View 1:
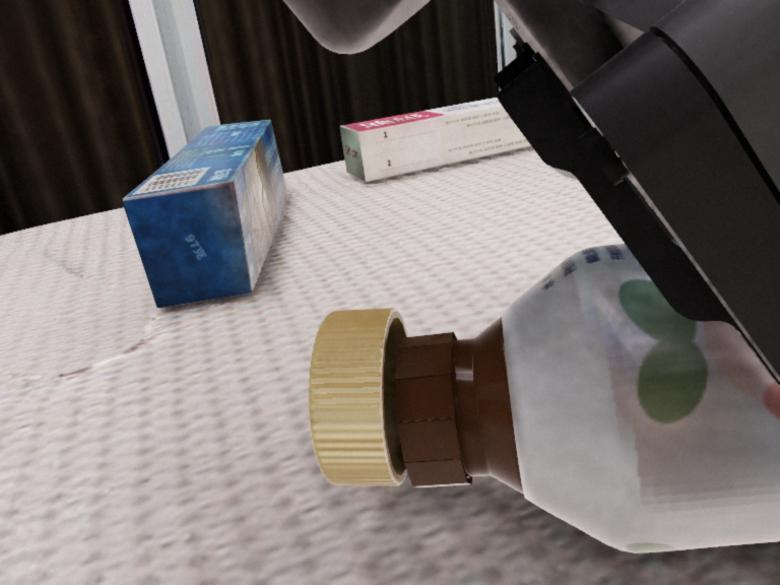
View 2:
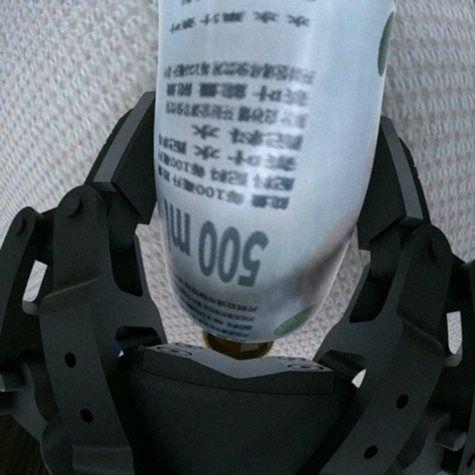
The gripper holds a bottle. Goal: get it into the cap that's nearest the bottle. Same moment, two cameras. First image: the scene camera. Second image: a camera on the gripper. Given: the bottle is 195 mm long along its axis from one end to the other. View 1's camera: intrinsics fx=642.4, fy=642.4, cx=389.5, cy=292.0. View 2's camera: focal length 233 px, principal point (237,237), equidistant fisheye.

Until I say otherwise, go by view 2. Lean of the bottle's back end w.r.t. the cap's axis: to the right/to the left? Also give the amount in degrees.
1° left
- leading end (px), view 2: (242,322)
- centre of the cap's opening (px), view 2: (239,331)
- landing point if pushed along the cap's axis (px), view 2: (241,325)

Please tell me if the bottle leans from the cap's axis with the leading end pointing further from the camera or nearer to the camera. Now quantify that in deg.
4° further

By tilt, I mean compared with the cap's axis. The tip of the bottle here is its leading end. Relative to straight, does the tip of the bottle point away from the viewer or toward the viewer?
away
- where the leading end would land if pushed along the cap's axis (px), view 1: (401,412)
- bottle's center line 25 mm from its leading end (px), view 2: (246,293)
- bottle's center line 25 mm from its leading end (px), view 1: (527,401)
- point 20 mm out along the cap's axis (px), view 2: (243,307)
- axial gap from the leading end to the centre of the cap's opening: 2.3 mm
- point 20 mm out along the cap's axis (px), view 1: (492,393)

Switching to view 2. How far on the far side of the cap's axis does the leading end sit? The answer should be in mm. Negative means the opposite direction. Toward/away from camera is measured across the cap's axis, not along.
+3.8

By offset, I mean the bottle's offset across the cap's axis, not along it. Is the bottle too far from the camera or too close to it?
Too far from the camera, by 3.8 mm.
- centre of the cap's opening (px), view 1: (399,395)
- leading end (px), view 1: (411,411)
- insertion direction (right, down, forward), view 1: [-0.98, 0.05, 0.19]
